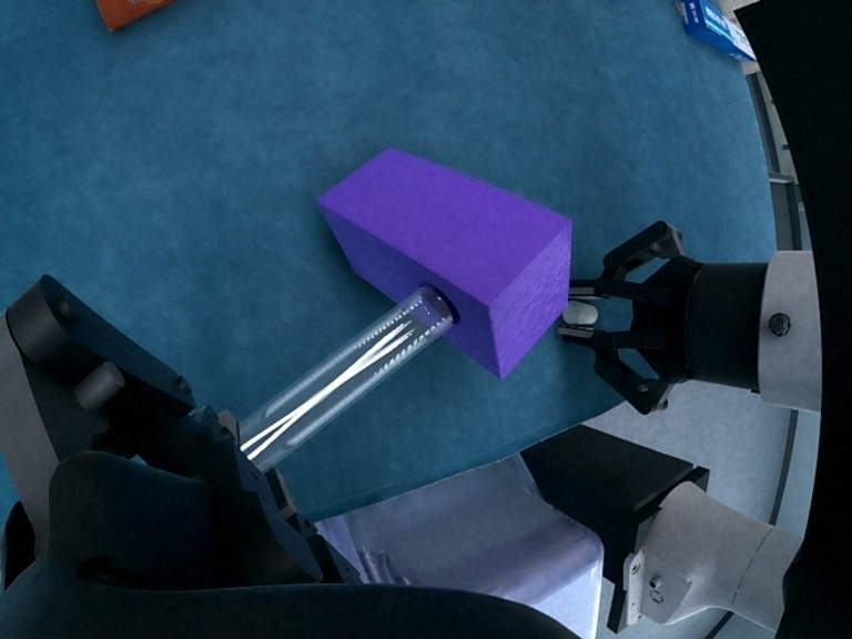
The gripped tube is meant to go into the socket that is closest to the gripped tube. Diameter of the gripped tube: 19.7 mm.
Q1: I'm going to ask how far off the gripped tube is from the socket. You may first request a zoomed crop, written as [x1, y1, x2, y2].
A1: [270, 210, 510, 450]
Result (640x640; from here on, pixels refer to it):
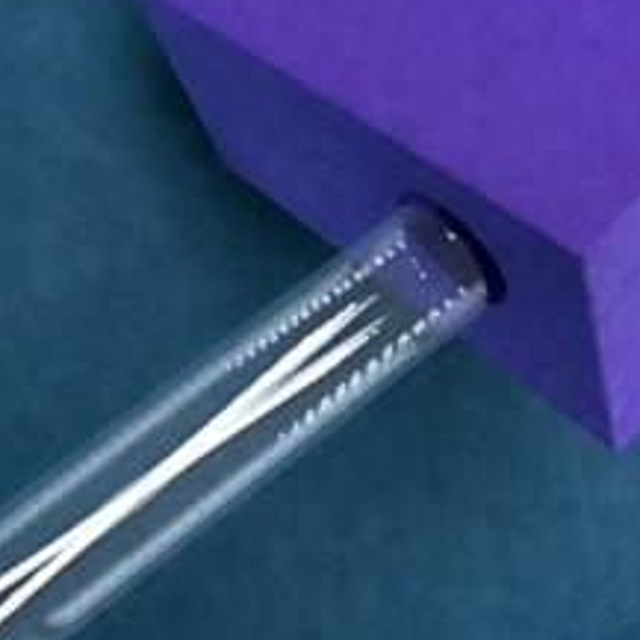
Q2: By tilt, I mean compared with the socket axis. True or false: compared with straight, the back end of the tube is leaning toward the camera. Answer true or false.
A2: true
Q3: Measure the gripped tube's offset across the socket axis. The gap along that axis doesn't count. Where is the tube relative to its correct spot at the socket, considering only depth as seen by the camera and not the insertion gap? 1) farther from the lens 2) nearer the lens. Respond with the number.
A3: 2
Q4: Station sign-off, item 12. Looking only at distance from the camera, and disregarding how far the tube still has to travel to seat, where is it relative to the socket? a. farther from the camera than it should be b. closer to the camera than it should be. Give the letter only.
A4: b
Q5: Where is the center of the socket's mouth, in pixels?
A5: [452, 248]
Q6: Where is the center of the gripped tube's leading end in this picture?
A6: [443, 258]
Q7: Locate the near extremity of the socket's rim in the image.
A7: [470, 230]
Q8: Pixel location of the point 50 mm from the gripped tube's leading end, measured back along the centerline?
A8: [177, 462]
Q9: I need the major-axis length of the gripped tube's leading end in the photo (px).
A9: 130 px
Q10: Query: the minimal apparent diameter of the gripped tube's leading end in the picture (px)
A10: 50 px
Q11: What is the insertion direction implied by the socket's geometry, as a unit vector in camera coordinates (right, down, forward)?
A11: [0.70, -0.66, 0.27]
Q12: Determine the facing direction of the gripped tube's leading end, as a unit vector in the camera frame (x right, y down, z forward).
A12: [0.74, -0.57, 0.35]
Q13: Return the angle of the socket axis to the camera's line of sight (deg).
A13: 71.4°
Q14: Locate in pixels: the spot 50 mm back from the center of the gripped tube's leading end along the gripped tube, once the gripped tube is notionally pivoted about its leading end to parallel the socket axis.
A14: [198, 489]
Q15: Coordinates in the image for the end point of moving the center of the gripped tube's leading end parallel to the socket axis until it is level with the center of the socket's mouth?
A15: [475, 228]
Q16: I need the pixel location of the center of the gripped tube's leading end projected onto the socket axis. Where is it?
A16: [422, 276]
